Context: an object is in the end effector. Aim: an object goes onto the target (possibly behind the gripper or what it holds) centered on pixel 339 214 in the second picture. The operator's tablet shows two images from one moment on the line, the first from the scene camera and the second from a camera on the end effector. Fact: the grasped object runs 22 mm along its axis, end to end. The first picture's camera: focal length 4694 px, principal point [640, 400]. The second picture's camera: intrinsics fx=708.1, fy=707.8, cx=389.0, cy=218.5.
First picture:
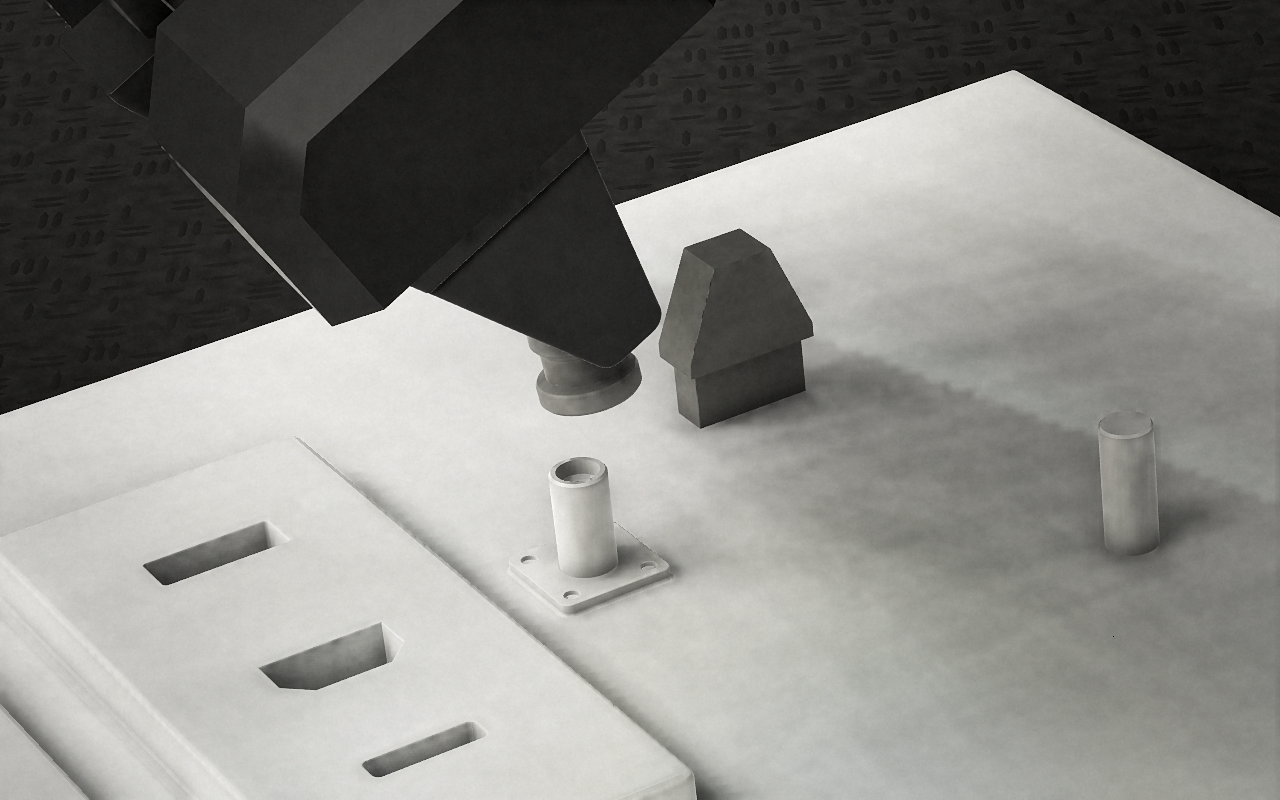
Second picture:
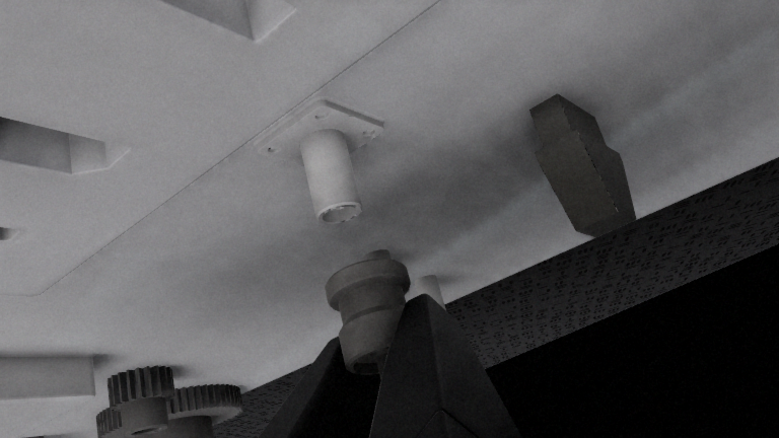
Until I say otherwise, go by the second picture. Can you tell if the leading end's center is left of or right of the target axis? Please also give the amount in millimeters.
1.7 mm right

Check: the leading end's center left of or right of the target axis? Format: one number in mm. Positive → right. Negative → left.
1.7

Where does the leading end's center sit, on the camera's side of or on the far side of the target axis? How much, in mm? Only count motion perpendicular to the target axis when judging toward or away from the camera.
2.9 mm to the far side

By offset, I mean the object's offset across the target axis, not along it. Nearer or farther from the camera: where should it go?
nearer

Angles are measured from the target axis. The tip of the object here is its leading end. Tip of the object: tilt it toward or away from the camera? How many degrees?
Toward, 8°
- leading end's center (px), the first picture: [591, 391]
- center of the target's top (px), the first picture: [577, 470]
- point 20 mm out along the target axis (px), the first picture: [562, 343]
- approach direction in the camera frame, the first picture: [0.10, 0.88, 0.47]
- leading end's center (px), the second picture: [365, 277]
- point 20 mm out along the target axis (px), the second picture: [366, 323]
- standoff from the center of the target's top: 11.4 mm
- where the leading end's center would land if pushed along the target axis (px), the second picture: [350, 218]
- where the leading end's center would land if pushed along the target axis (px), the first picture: [600, 463]

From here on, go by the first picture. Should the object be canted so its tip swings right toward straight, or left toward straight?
Left

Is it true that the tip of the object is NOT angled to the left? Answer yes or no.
yes
